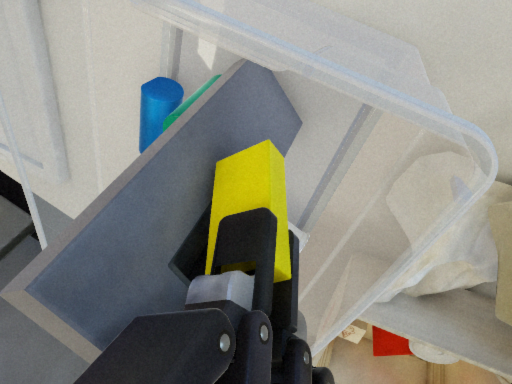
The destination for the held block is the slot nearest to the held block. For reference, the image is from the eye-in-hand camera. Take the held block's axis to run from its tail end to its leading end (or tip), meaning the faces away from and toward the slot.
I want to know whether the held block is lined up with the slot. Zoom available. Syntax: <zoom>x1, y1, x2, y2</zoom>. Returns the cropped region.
<zoom>60, 120, 290, 350</zoom>
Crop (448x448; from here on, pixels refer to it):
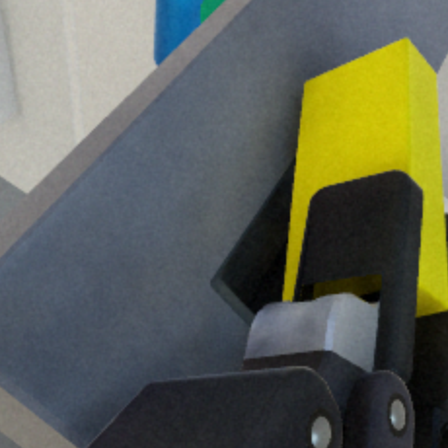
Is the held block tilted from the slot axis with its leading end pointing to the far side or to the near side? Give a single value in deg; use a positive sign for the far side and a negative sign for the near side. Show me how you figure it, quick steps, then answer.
If it were straight, the held block would be seen about 46° from end-on
It's seen about 58° from end-on
Its tail end leans 58 - 46 = 12° to the far side, so its leading end points to the near side
=> -12
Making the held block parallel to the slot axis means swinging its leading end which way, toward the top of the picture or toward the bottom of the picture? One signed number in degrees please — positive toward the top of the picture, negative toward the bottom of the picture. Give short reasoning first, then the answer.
Leading end at (312, 200)
20 mm back along its center line: (390, 173)
If it were straight, that would be at (381, 182)
The difference has a component of 7.2 px toward the top of the picture
At about 4.89 px/mm, that's 7.2 / 4.89 = 1.5 mm
Its tail end leans asin(1.5 / 20) = 4° that way, so its leading end points toward the bottom of the picture
=> 4
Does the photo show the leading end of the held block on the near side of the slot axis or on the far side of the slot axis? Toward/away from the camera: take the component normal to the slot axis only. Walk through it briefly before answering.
Leading end at (312, 200), slot at (314, 199)
Gap along the axis ≈ 6.1 mm
Pushed straight in, it lands at (293, 205)
Its miss has a component of 21.8 px to the near side
Scale that way ≈ 3.1 px/mm
Offset = 21.8 / 3.1 = 7.0 mm
=> Near side
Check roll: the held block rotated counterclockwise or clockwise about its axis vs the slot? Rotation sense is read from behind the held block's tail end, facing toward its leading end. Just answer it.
Counterclockwise
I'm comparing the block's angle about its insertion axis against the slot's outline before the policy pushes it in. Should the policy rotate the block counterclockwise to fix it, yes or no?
No.
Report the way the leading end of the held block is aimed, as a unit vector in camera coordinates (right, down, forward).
[-0.85, 0.32, 0.42]
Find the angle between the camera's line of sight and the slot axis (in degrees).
46 deg
